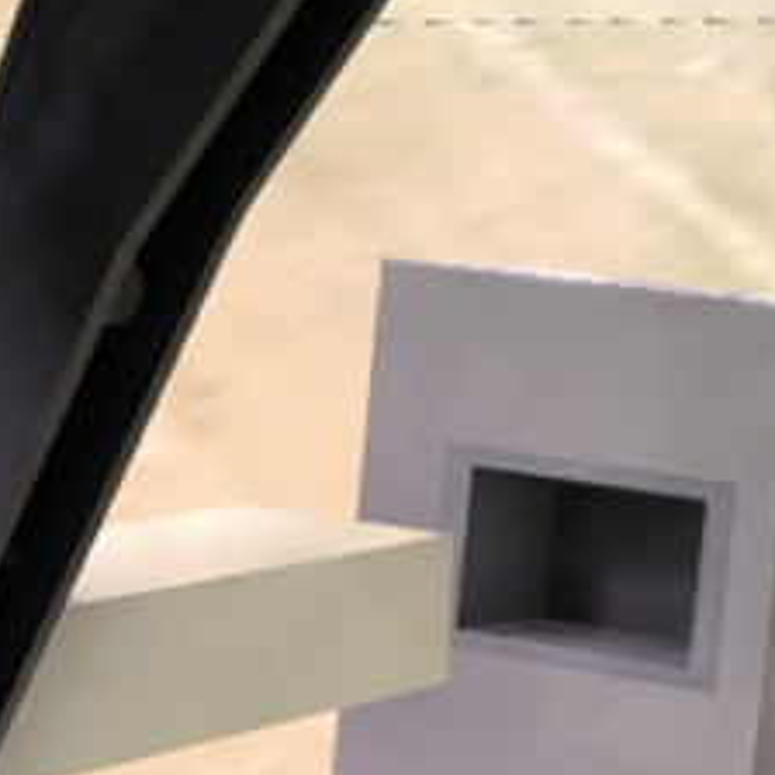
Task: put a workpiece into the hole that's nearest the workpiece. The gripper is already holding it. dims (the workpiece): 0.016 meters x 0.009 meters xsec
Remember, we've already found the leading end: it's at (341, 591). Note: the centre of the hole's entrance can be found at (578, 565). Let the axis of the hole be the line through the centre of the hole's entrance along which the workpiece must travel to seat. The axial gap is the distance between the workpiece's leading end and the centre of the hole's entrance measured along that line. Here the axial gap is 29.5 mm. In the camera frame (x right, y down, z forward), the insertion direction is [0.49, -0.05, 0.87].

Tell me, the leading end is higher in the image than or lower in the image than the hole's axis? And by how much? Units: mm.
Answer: lower, 0.4 mm
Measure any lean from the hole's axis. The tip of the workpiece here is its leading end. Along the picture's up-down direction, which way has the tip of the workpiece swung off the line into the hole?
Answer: Upward
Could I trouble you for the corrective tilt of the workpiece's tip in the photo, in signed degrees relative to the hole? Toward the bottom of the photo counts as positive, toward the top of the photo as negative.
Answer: +4°
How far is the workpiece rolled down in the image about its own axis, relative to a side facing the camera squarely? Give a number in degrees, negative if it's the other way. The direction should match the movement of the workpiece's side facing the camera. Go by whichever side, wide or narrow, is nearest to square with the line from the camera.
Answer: +16
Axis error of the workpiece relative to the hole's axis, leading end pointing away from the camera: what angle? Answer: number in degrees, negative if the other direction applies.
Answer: -2
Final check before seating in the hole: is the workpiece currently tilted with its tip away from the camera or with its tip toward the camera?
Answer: It is tilted with its tip 2° toward the camera.
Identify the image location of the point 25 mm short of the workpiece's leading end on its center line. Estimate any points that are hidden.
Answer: (79, 644)
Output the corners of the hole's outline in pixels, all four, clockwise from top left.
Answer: (472, 464), (706, 499), (688, 669), (455, 628)
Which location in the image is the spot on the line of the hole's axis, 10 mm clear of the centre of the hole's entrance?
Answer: (504, 571)
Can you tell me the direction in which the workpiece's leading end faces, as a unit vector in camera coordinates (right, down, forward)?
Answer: [0.51, -0.12, 0.85]
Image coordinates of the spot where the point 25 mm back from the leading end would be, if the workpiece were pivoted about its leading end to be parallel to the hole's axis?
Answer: (90, 614)
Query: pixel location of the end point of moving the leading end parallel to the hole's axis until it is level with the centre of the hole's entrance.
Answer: (576, 571)
